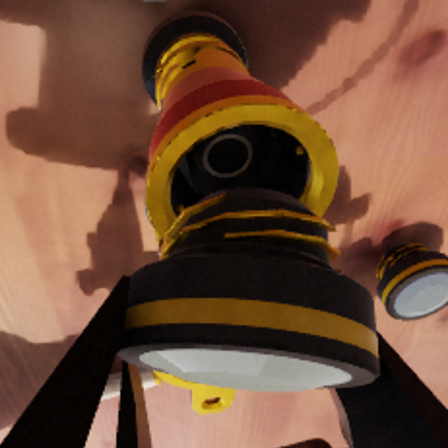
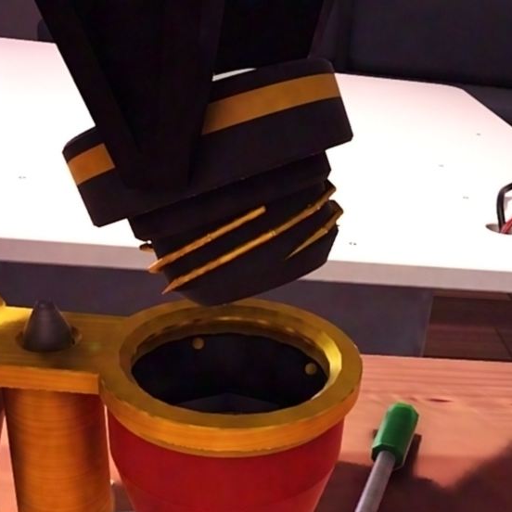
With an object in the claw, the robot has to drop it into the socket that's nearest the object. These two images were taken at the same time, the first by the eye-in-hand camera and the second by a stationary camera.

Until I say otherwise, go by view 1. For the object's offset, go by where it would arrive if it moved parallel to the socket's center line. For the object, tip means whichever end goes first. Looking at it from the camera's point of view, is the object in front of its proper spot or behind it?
front

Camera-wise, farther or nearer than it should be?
Nearer

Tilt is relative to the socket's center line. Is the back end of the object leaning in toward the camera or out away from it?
away

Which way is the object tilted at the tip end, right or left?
Right

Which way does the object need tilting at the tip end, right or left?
Left
